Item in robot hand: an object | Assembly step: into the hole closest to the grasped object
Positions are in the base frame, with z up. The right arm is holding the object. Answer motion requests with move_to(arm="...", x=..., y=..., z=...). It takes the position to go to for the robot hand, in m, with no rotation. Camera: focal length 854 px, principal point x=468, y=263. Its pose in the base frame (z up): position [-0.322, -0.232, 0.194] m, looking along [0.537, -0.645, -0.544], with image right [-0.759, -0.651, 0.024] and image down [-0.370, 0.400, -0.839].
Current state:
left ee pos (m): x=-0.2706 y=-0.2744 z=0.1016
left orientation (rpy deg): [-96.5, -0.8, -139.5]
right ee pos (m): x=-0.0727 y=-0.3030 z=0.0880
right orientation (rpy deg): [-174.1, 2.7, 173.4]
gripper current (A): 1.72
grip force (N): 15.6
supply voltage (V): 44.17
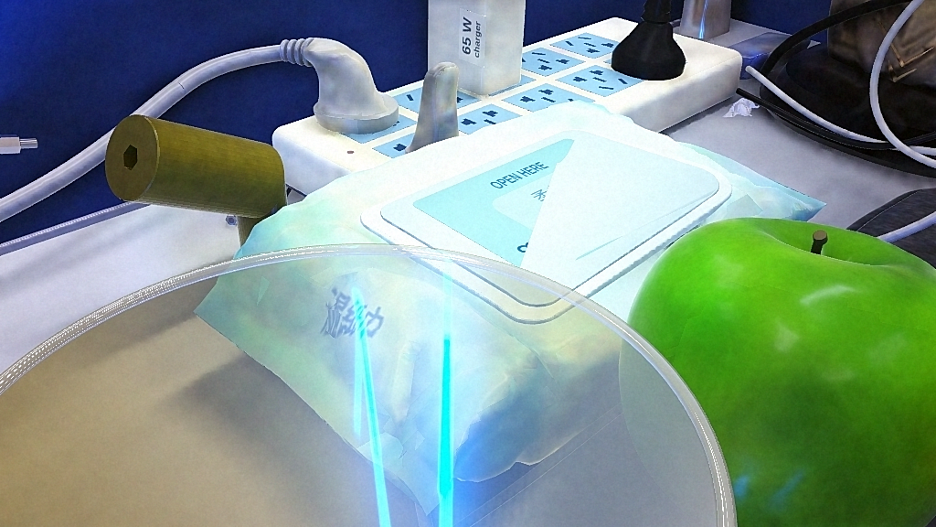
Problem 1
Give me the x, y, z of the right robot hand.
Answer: x=-0.0727 y=-0.3030 z=0.0880
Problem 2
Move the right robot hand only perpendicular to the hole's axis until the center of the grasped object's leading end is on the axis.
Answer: move_to(arm="right", x=-0.0681, y=-0.3028, z=0.0877)
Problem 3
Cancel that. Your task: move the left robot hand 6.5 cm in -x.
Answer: move_to(arm="left", x=-0.3356, y=-0.2744, z=0.1016)
